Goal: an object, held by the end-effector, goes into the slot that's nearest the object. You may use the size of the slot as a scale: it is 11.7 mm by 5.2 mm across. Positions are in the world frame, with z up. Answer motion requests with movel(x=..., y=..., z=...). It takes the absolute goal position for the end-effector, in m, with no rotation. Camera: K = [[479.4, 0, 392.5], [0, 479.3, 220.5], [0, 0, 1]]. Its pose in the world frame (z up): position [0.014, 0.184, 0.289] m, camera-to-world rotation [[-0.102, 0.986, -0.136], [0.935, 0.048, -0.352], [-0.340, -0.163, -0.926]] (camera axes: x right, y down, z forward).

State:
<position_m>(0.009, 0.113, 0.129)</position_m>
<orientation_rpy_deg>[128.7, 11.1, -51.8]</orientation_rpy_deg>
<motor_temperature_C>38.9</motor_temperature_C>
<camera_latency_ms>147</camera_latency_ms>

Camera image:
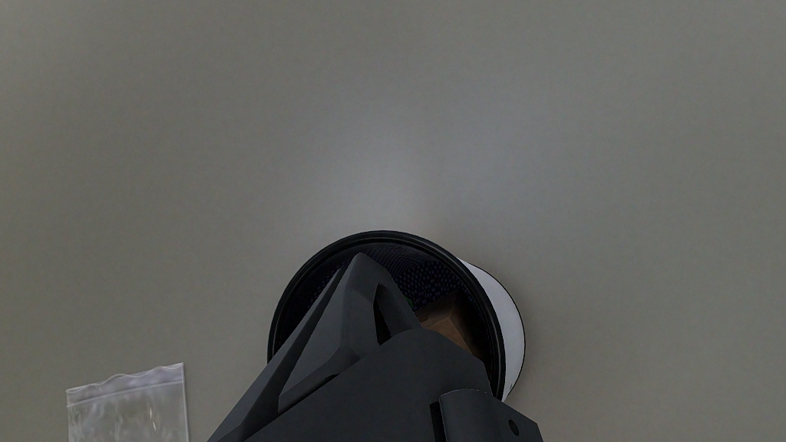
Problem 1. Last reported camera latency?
147 ms
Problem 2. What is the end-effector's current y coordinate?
0.113 m
